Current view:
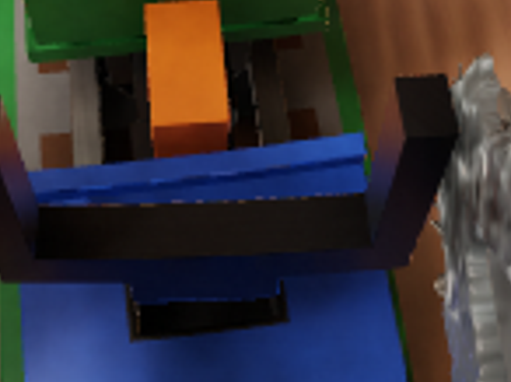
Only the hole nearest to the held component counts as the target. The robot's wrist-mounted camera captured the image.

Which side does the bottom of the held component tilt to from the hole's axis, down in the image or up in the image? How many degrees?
Down, 8.3 degrees
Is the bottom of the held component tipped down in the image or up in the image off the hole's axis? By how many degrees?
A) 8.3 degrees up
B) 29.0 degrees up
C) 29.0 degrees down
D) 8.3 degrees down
D
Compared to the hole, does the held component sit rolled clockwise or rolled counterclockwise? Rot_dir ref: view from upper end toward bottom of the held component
Clockwise
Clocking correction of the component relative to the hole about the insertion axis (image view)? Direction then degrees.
CCW 5.3 deg
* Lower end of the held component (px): x=204, y=280
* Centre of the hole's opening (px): x=205, y=295
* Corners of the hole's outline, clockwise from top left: x=130, y=273, x=272, y=256, x=281, y=317, x=136, y=334
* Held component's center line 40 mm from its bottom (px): x=198, y=133
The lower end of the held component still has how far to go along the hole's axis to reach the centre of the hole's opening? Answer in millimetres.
Can't tell exactly when looking along the axis: probably 6 to 22 mm. A side view would help.
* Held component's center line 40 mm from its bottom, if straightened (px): x=209, y=182
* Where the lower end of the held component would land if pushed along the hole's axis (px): x=204, y=296
